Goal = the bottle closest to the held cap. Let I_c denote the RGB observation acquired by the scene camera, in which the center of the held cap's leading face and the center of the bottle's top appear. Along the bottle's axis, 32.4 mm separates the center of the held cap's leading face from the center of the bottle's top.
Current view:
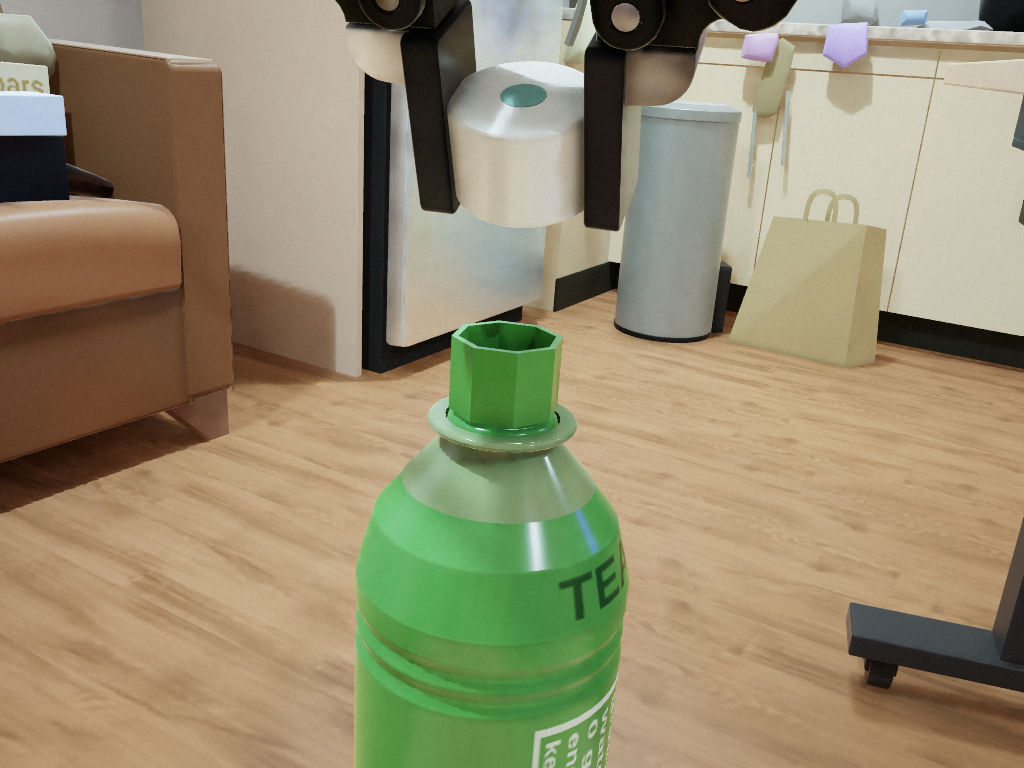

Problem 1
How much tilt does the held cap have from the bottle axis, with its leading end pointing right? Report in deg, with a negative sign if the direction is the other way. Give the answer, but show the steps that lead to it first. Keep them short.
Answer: Leading end at (527, 187)
20 mm back along its center line: (523, 98)
If it were straight, that would be at (534, 86)
The difference has a component of 10.0 px left
At about 5.09 px/mm, that's 10.0 / 5.09 = 2.0 mm
Its top leans asin(2.0 / 20) = 6° that way, so its leading end points right
Final answer: 6
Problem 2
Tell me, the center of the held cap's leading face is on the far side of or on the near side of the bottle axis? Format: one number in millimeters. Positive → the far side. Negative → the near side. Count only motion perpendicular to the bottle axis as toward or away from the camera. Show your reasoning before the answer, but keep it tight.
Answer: Leading end at (527, 187), bottle at (507, 336)
Gap along the axis ≈ 32.4 mm
Pushed straight on, it lands at (517, 336)
Its miss has a component of 0.2 px to the near side
Scale that way ≈ 1.3 px/mm
Offset = 0.2 / 1.3 = 0.2 mm
Final answer: -0.2
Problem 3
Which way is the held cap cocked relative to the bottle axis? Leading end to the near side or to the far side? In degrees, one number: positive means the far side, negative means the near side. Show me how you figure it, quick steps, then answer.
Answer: If it were straight, the held cap would be seen about 83° from end-on
It's seen about 57° from end-on
Its top leans 83 - 57 = 26° to the near side, so its leading end points to the far side
Final answer: 26
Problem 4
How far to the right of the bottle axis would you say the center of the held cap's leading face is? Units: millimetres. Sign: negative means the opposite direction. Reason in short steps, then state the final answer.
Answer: Leading end at (527, 187), bottle at (507, 336)
Gap along the axis ≈ 32.4 mm
Pushed straight on, it lands at (517, 336)
Its miss has a component of 9.4 px right
Scale that way ≈ 4.56 px/mm
Offset = 9.4 / 4.56 = 2.1 mm
Final answer: 2.1
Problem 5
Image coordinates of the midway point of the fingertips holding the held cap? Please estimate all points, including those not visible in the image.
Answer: (530, 197)
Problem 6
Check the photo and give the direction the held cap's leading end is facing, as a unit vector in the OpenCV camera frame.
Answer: [0.05, 0.71, 0.71]
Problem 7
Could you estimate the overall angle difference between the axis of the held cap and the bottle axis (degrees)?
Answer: 26
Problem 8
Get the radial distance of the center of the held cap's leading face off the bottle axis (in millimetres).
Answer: 2.1
